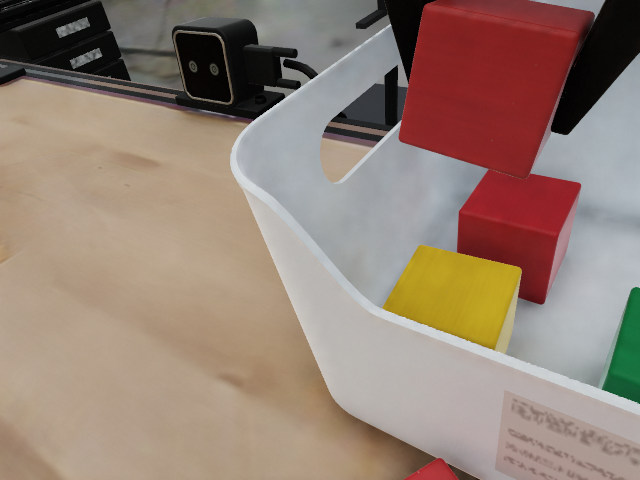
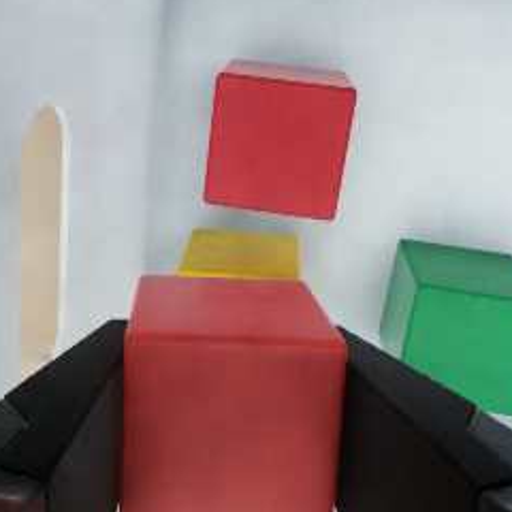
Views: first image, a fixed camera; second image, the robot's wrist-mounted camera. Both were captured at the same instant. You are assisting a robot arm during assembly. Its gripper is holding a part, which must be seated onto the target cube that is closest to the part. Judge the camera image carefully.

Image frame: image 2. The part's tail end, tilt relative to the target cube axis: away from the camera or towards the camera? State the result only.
Towards
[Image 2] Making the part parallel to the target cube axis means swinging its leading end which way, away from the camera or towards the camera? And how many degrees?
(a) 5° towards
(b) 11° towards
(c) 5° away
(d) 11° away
b
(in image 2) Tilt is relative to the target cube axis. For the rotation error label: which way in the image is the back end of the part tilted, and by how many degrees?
Right, 8°
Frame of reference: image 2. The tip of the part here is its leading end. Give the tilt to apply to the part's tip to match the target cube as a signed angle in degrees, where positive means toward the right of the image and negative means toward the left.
+8°
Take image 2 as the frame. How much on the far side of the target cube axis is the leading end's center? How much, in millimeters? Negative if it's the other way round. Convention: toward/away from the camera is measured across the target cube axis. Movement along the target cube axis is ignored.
-15.5
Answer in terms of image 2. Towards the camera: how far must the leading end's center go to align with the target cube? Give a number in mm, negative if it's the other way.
-15.5
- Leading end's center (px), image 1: (476, 140)
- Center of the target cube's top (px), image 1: (452, 288)
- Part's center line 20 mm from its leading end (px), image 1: (500, 56)
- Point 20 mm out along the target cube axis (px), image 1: (454, 229)
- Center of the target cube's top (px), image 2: (234, 330)
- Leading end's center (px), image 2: (218, 355)
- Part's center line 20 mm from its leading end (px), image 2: (226, 408)
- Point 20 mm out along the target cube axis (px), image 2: (226, 378)
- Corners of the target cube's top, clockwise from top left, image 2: (173, 268), (302, 279), (293, 390), (172, 377)
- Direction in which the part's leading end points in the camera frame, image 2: [-0.01, -0.15, 0.99]
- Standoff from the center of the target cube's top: 36.2 mm
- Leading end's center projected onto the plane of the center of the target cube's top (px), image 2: (236, 272)
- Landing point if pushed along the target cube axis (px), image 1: (468, 252)
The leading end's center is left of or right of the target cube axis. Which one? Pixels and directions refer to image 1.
Right
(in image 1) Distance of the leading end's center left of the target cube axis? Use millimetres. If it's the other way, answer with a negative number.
-3.8
